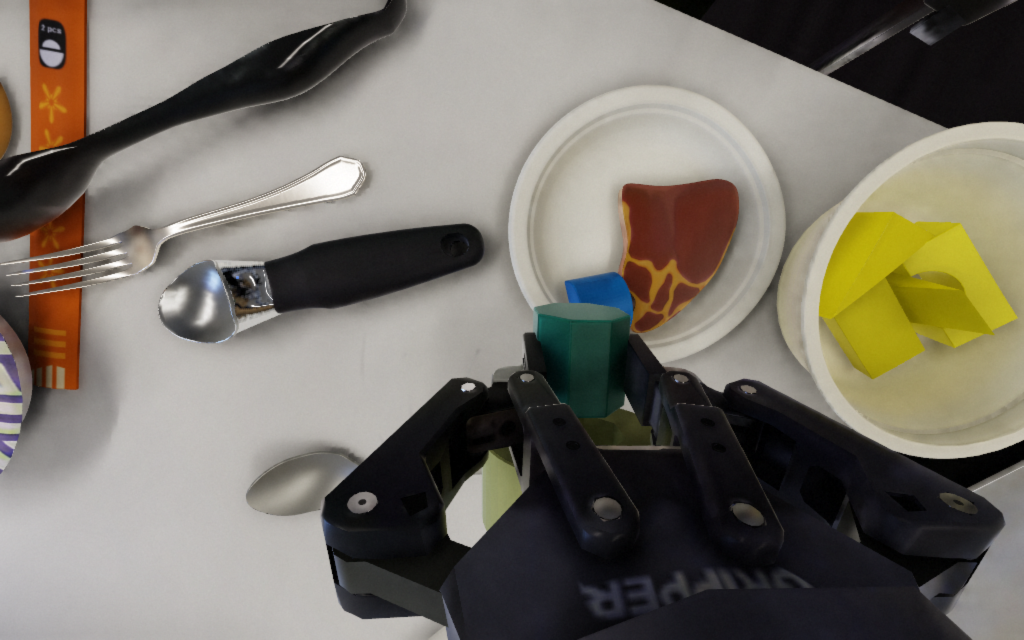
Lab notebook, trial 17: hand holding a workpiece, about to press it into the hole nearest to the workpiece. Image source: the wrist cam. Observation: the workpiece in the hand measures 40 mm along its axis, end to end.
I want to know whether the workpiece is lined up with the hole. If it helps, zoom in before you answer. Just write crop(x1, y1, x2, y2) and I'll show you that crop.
crop(450, 260, 690, 500)
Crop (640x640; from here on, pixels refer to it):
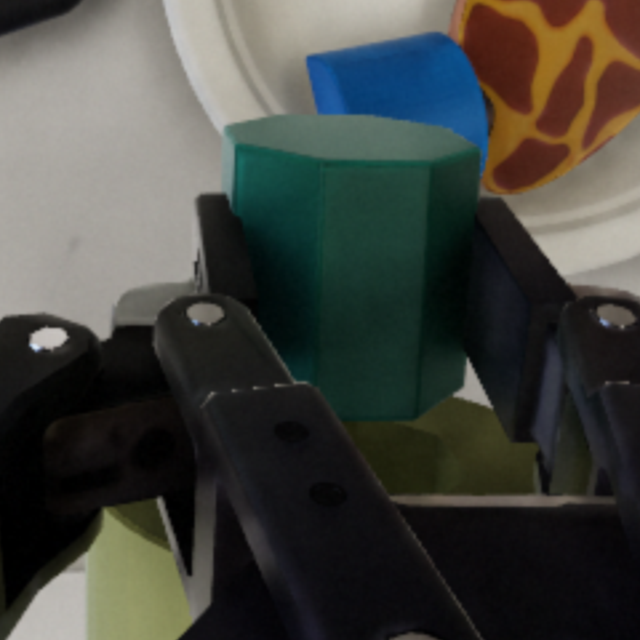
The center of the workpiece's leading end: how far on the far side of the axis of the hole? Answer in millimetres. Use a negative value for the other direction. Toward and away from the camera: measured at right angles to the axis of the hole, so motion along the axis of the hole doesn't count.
0.5
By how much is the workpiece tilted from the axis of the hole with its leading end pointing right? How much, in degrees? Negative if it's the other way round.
-1
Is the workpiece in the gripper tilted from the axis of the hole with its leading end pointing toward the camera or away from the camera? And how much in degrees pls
Away, 5 deg
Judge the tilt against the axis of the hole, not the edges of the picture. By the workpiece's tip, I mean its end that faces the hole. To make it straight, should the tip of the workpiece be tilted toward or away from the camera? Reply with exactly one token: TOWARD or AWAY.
TOWARD
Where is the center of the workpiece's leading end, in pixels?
[336, 371]
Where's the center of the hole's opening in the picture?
[331, 456]
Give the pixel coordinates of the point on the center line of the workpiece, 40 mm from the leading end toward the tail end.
[348, 134]
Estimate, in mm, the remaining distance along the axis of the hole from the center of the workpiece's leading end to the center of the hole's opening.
14.4 mm
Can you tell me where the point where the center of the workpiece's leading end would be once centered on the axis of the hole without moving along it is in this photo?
[334, 372]
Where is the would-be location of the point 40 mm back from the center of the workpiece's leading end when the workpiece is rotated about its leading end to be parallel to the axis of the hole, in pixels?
[343, 130]
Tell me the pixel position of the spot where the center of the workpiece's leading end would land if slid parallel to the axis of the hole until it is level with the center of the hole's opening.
[333, 455]
